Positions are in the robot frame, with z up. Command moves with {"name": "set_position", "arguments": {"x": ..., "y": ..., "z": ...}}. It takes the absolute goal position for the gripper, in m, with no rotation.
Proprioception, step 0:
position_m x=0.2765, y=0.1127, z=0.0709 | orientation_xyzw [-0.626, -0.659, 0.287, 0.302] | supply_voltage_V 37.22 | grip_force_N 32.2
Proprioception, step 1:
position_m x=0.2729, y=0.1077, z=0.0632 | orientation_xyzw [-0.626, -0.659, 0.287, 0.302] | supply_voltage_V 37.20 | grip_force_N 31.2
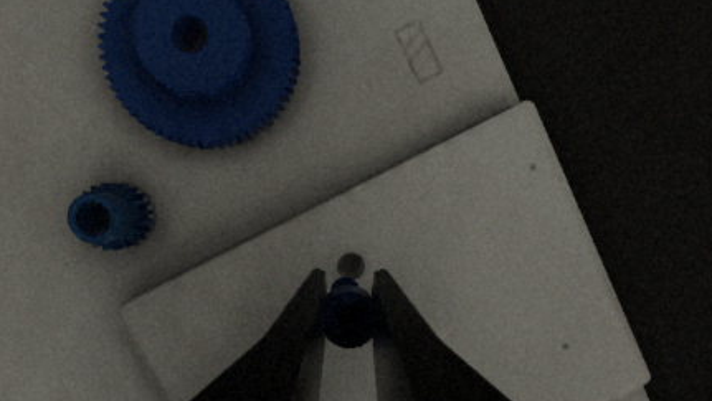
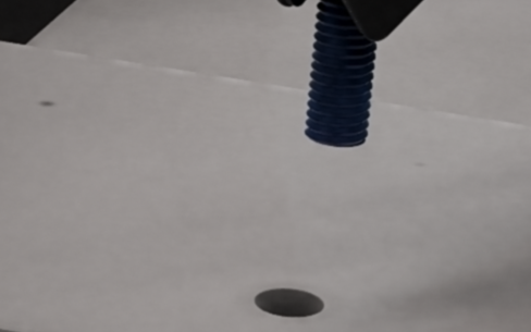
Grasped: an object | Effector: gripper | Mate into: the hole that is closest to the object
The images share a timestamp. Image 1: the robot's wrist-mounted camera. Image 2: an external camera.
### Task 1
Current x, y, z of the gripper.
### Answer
x=0.2729, y=0.1077, z=0.0632
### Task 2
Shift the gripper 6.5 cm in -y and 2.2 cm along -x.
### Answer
{"name": "set_position", "arguments": {"x": 0.2509, "y": 0.0427, "z": 0.0632}}
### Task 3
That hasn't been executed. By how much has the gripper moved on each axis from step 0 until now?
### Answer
x=-0.0036, y=-0.0050, z=-0.0077
